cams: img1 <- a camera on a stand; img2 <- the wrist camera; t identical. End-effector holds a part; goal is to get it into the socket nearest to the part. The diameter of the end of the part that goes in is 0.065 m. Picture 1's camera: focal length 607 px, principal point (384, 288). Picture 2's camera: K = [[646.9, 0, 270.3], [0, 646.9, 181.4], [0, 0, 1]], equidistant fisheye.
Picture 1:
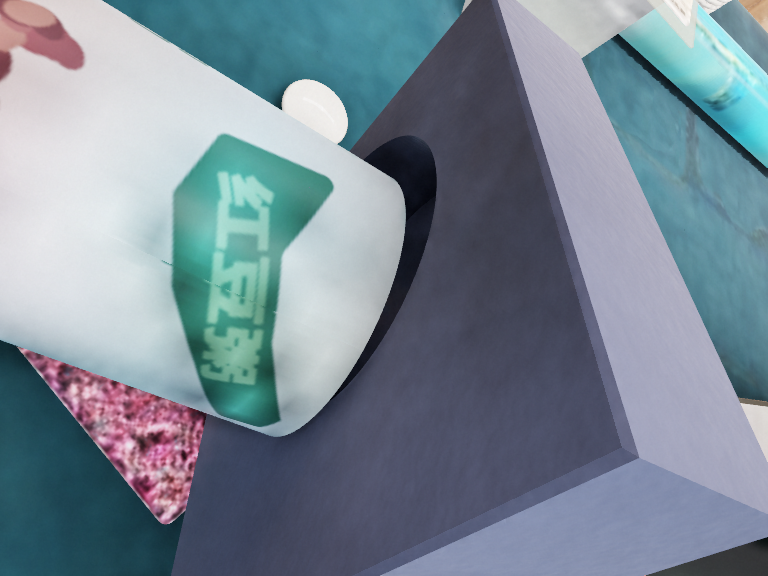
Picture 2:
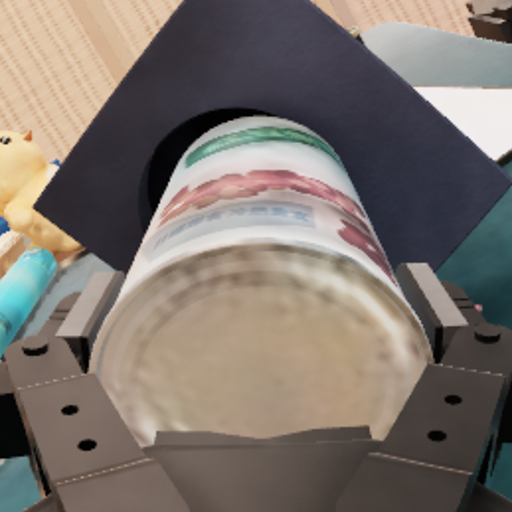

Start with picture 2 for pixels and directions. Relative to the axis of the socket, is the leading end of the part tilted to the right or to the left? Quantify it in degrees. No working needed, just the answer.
right, 1 degree
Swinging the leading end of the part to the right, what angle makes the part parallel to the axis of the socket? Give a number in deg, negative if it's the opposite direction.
-1
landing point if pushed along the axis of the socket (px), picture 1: (324, 301)
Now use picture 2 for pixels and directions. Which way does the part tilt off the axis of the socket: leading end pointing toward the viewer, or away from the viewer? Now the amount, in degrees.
toward, 1 degree
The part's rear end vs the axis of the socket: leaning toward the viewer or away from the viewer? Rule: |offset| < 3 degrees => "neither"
neither
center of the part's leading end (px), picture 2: (260, 207)
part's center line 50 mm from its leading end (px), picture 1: (105, 198)
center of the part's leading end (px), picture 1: (320, 299)
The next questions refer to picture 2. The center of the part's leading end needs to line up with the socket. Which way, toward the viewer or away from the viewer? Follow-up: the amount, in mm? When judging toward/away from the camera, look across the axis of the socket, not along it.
0 mm
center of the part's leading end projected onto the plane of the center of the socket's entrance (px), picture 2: (260, 207)
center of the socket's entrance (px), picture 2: (236, 206)
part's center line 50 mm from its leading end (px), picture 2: (261, 265)
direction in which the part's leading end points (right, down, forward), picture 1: [0.81, 0.41, 0.42]
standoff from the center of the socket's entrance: 1 mm
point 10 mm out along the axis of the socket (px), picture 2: (236, 215)
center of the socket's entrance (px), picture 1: (340, 270)
